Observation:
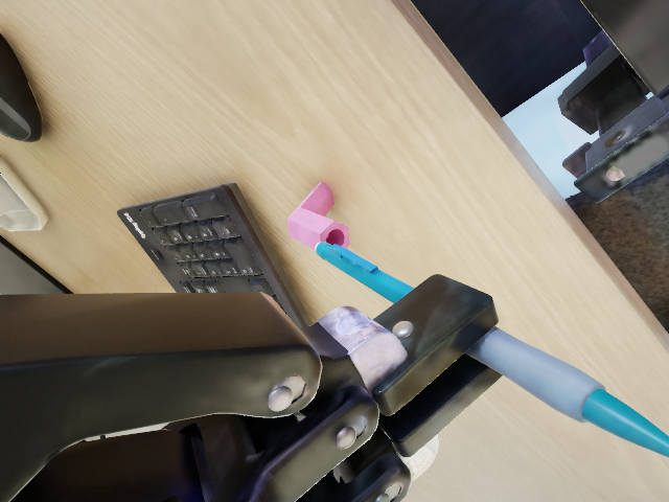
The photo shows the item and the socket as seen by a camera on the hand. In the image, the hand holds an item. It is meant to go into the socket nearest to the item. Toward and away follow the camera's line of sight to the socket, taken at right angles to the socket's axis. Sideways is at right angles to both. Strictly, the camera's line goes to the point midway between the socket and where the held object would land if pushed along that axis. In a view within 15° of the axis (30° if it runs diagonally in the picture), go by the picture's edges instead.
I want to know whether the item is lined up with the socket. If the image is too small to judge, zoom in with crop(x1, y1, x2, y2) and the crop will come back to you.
crop(270, 180, 380, 290)
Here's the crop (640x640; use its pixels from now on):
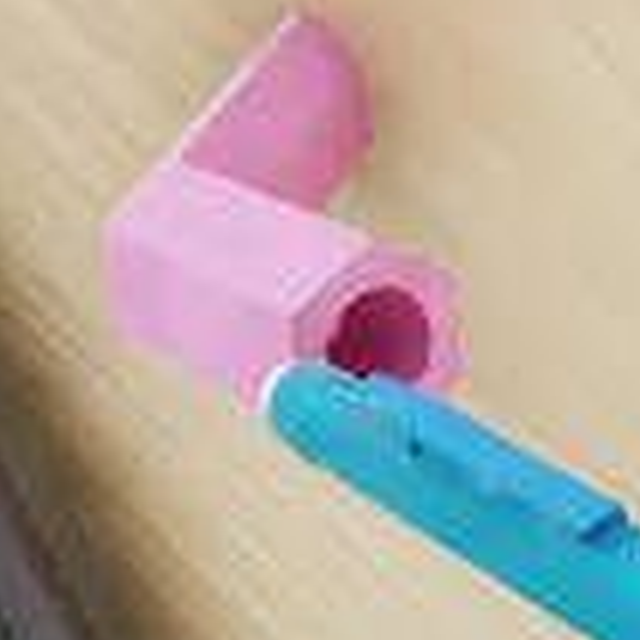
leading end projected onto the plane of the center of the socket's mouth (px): [285, 392]
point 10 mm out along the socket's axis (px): [441, 378]
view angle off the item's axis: 27°

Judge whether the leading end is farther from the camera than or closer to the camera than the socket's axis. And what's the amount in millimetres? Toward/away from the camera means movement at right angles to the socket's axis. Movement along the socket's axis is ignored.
7 mm closer
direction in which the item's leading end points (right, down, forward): [-0.43, -0.23, 0.87]
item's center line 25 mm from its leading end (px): [417, 469]
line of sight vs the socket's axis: 37°
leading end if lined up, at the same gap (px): [386, 352]

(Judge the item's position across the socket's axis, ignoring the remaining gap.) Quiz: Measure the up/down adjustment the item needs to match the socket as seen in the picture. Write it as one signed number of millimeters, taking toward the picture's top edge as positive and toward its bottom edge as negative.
+7 mm

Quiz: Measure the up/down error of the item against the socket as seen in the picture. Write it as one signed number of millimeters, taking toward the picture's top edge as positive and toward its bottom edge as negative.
-7 mm
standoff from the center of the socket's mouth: 1 mm
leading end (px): [291, 395]

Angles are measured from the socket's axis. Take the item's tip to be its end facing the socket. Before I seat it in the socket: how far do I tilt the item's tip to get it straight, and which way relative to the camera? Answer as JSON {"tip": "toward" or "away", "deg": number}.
{"tip": "toward", "deg": 8}

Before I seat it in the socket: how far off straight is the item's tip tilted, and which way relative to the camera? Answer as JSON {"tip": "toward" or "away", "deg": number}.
{"tip": "away", "deg": 8}
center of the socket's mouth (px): [379, 349]
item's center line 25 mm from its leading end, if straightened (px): [451, 481]
